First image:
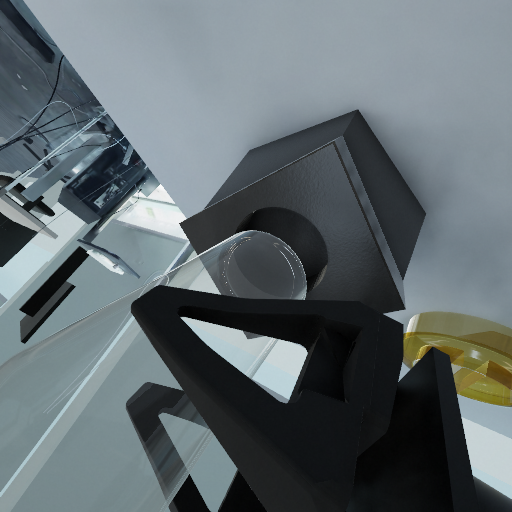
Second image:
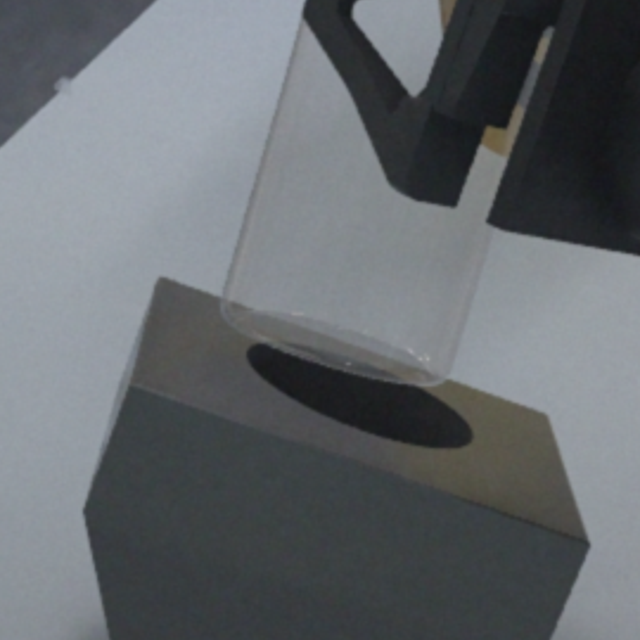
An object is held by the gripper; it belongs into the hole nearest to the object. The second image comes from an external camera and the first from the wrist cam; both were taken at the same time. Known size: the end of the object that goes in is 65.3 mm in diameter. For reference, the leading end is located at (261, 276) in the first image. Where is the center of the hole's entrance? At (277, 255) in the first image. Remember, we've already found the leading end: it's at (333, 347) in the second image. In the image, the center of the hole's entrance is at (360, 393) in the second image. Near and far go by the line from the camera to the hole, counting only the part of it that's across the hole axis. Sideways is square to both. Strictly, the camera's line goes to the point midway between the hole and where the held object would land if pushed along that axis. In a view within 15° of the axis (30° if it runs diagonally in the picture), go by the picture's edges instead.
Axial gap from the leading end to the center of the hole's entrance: 11.3 mm

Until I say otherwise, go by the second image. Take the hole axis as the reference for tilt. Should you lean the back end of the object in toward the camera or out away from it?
toward

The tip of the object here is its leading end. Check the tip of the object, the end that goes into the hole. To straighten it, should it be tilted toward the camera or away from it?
Away from it

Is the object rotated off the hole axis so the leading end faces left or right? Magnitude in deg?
4.5° right

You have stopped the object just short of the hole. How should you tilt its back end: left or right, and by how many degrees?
Right, 4.5°
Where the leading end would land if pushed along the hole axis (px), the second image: (318, 385)
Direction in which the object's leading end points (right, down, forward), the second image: [-0.29, 0.95, 0.15]

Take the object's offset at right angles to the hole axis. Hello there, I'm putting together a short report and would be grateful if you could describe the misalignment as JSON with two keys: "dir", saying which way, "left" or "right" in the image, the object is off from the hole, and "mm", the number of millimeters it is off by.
{"dir": "left", "mm": 11.5}
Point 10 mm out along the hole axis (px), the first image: (272, 261)
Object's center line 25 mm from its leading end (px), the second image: (359, 259)
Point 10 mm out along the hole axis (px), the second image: (373, 360)
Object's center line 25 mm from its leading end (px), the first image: (242, 293)

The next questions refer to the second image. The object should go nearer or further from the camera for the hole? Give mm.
Further, 7.9 mm.

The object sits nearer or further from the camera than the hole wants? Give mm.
Nearer, 7.9 mm.
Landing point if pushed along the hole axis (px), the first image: (266, 268)
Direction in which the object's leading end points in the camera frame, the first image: [0.47, -0.35, 0.81]
